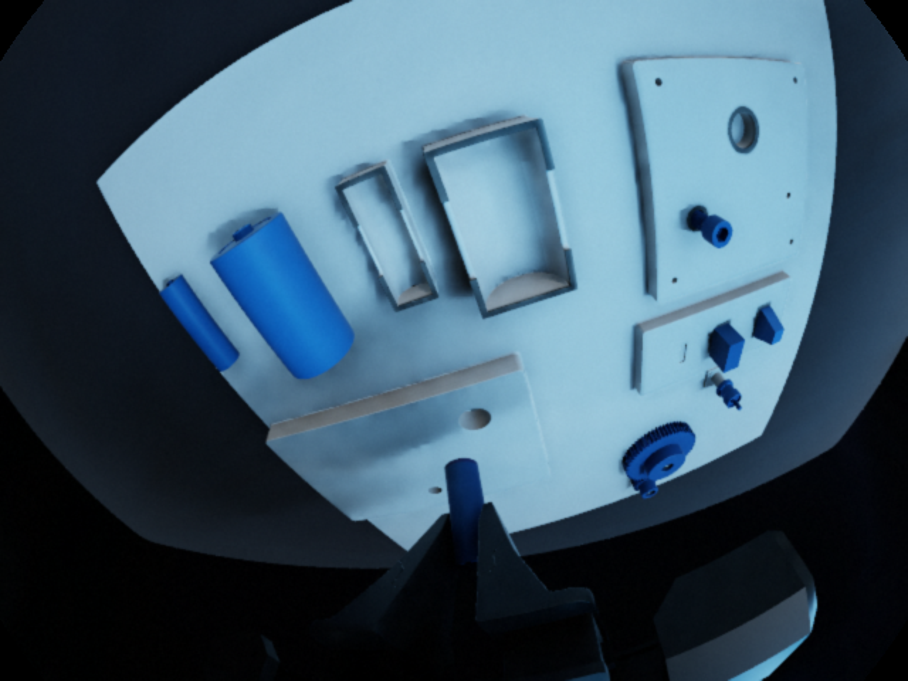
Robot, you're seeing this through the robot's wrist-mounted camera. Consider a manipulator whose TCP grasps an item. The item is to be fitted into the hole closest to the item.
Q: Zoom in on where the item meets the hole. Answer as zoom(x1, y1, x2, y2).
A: zoom(360, 350, 570, 560)
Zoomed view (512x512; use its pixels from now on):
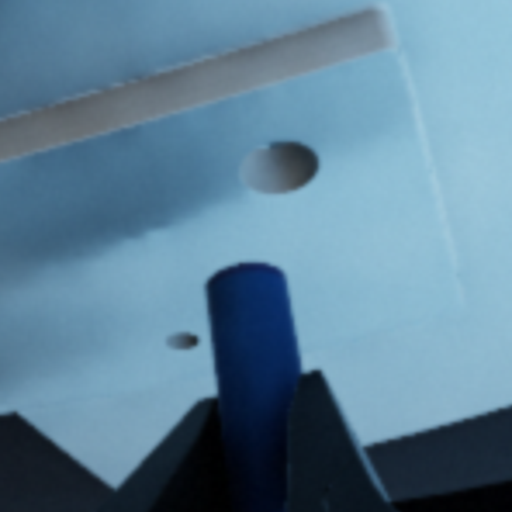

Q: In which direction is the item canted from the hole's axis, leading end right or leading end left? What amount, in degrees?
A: 1° left

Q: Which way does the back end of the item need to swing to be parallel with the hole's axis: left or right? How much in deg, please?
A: 1° left
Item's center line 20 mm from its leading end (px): [259, 374]

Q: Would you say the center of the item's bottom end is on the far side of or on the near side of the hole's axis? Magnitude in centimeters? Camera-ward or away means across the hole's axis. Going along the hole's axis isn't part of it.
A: 0.1 cm to the far side
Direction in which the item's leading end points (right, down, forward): [-0.11, -0.65, 0.76]
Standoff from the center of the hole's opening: 2.6 cm
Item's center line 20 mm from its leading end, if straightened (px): [256, 371]

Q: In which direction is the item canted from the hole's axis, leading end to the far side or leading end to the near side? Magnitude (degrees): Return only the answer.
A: 4° to the near side

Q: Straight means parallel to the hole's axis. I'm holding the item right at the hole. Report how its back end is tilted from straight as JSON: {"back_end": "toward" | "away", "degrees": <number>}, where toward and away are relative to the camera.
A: {"back_end": "away", "degrees": 4}
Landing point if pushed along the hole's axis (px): [233, 179]
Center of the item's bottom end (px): [245, 281]
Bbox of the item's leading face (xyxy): [204, 260, 285, 301]
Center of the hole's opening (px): [279, 169]
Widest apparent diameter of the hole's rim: 80 px
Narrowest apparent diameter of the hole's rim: 51 px
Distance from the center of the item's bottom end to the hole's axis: 1.0 cm
